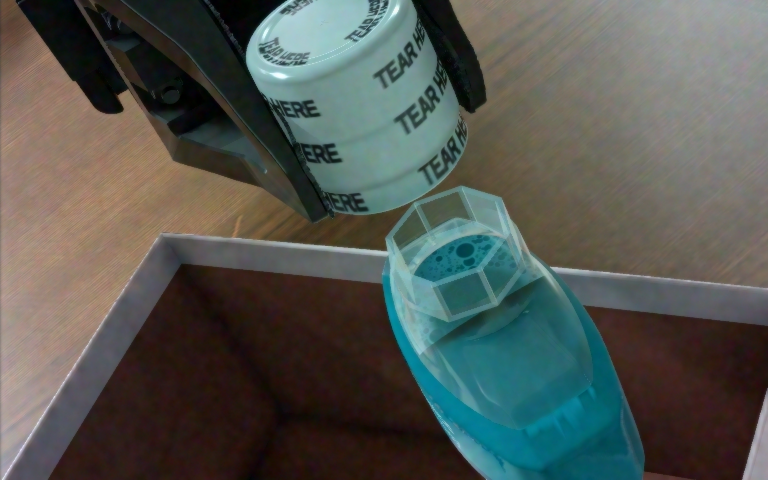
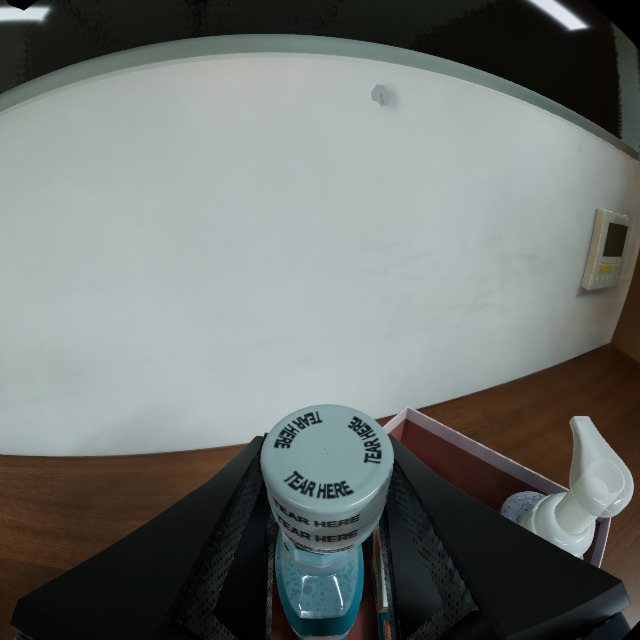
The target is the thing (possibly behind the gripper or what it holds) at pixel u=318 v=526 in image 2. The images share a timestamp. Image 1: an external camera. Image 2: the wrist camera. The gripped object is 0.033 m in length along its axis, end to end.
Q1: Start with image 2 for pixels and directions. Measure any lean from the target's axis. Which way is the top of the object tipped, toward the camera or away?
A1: toward

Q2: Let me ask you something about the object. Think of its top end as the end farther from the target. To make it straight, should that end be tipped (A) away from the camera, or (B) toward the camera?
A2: A

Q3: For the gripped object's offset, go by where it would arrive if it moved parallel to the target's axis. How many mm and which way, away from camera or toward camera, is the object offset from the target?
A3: 3.2 mm toward the camera.

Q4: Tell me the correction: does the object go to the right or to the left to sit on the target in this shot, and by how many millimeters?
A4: To the left, 3.2 millimeters
